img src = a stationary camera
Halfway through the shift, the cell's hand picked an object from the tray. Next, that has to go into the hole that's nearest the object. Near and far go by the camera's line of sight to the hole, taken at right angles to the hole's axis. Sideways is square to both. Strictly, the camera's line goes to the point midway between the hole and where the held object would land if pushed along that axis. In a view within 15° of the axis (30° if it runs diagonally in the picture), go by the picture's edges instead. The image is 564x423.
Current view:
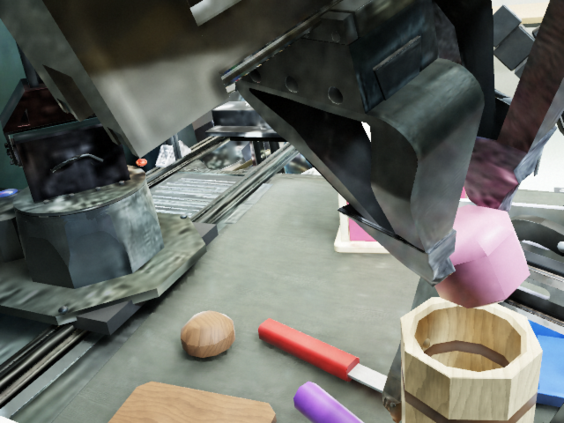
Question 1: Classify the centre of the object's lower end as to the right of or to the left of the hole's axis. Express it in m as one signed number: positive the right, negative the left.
0.0050
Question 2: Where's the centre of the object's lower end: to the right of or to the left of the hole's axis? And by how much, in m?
right, 0.0050 m
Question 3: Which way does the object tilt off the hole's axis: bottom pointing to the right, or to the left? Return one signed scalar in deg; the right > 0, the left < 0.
21
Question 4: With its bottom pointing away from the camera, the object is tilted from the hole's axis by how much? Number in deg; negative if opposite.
8
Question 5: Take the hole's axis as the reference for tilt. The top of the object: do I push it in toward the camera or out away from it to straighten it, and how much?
Out away from the camera, 8 degrees
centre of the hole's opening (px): (467, 333)
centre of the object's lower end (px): (486, 286)
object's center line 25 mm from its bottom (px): (458, 223)
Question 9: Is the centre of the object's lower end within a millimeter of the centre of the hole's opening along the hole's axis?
no
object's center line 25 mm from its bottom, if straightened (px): (491, 214)
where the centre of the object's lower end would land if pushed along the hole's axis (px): (483, 333)
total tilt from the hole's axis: 22 degrees
